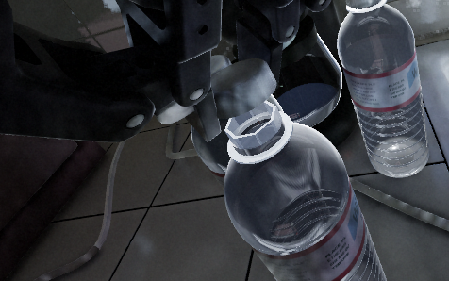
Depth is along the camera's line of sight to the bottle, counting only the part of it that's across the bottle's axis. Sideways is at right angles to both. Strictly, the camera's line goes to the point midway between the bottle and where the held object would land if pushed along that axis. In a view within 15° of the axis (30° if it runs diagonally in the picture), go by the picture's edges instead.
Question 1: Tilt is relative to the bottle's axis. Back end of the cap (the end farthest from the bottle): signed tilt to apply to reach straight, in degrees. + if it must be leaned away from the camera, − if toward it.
-6°

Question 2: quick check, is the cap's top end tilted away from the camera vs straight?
yes

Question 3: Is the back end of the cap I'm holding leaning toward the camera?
No.

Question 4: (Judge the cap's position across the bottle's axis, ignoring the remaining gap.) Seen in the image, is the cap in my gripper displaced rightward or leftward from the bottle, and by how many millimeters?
Rightward, 2.1 mm

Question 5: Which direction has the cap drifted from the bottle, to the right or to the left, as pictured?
It has drifted to the right.

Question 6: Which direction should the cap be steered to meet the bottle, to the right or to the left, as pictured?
It should be steered to the left.
